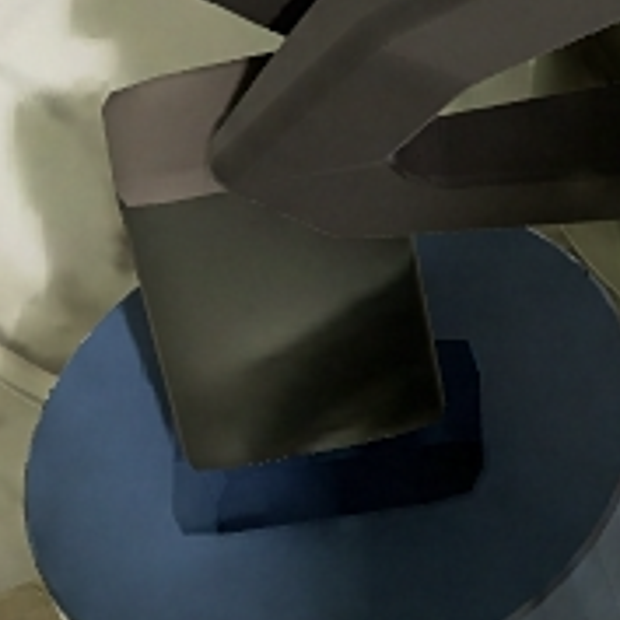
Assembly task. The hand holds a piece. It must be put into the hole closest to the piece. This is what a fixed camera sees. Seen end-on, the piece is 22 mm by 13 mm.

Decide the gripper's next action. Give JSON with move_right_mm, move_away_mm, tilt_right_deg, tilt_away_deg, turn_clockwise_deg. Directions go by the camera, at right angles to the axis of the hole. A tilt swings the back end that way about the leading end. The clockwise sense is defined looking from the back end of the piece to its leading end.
{"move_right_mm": 0.2, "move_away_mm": -0.2, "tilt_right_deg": -6, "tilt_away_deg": 2, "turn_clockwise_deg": 8}
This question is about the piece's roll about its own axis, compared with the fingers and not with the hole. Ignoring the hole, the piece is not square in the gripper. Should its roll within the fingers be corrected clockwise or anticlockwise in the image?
Clockwise
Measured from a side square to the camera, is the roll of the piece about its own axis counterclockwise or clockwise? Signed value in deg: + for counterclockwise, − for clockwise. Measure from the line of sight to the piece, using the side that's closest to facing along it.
-1
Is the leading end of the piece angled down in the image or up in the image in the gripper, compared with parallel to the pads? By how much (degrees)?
11° down
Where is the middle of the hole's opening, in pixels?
(325, 436)
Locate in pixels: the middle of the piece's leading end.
(308, 400)
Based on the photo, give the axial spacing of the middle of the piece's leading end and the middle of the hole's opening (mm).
5
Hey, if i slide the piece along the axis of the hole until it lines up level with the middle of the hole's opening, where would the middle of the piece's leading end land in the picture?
(322, 435)
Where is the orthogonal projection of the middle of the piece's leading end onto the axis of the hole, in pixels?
(311, 401)
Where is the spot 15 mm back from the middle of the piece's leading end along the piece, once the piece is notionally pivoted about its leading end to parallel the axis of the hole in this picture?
(263, 287)
